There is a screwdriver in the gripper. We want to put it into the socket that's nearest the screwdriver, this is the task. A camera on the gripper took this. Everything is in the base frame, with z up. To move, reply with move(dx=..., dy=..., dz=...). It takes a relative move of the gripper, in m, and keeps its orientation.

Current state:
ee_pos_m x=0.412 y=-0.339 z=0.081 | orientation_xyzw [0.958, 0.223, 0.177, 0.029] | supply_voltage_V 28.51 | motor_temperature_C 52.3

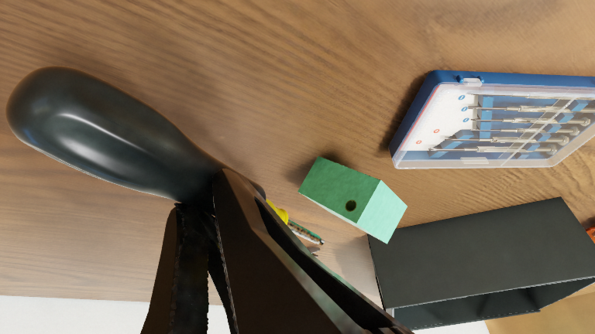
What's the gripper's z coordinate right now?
0.081 m
